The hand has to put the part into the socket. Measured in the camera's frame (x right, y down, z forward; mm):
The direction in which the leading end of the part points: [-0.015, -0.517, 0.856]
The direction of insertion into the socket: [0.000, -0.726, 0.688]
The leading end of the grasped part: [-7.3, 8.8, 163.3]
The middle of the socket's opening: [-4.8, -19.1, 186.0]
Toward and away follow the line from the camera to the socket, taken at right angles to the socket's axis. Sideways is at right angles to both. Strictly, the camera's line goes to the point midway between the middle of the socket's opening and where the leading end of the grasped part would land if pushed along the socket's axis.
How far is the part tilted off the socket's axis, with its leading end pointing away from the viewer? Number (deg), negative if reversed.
15
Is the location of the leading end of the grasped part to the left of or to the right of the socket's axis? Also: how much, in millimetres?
2.4 mm left
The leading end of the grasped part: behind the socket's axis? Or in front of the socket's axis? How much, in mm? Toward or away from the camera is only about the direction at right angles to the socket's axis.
2.8 mm behind
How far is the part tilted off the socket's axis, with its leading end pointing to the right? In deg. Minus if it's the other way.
0
